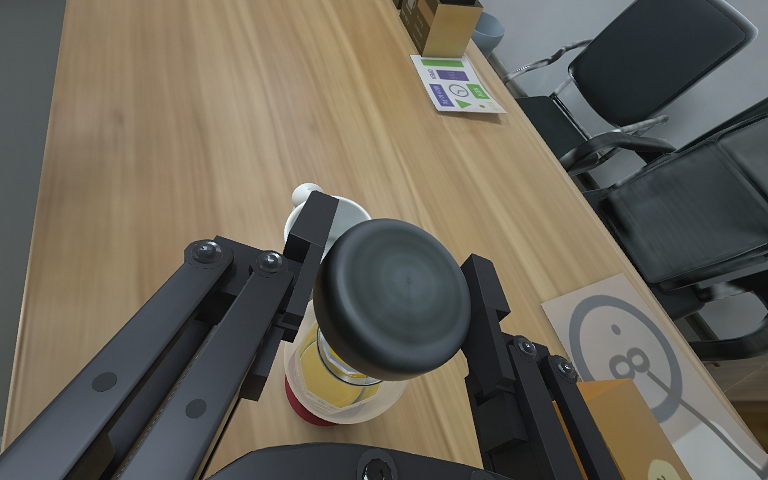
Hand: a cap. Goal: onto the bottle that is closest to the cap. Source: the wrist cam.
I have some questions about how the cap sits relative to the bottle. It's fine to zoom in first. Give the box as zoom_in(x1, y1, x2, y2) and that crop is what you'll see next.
zoom_in(210, 190, 490, 470)
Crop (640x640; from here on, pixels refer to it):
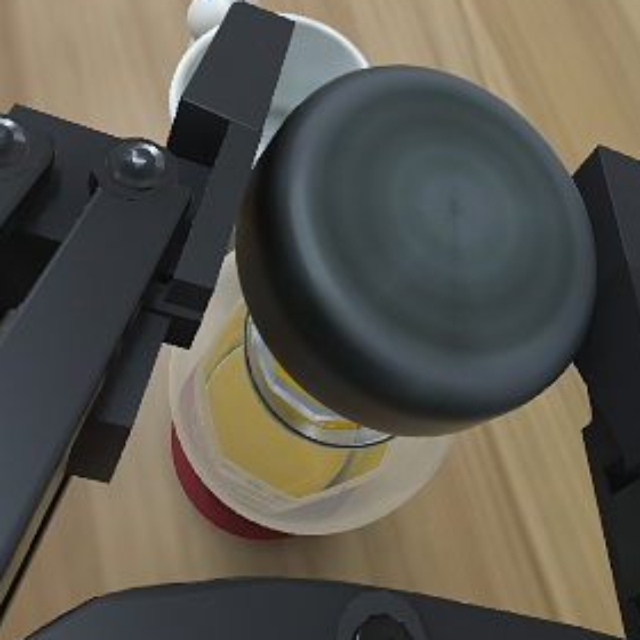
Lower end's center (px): [404, 251]
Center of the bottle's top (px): [352, 313]
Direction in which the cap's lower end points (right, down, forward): [-0.42, 0.51, 0.75]
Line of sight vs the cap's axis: 34 deg

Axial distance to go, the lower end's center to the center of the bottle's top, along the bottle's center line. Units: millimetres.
Unclear from nearly end-on: probably 39 to 53 mm. A look from the side would help.
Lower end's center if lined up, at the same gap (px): [411, 231]
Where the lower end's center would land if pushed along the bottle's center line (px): [346, 328]
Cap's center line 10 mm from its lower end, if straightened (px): [424, 225]

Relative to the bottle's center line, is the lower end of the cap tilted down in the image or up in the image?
Down

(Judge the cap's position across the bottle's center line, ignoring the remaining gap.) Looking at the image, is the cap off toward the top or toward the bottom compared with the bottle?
It's off toward the bottom of the image.

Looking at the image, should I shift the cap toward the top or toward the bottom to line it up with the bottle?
Shift it toward the top of the image.

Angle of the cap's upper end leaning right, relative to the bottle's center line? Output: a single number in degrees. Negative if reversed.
13

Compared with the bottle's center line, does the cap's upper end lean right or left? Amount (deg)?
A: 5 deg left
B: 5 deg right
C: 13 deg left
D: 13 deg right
D
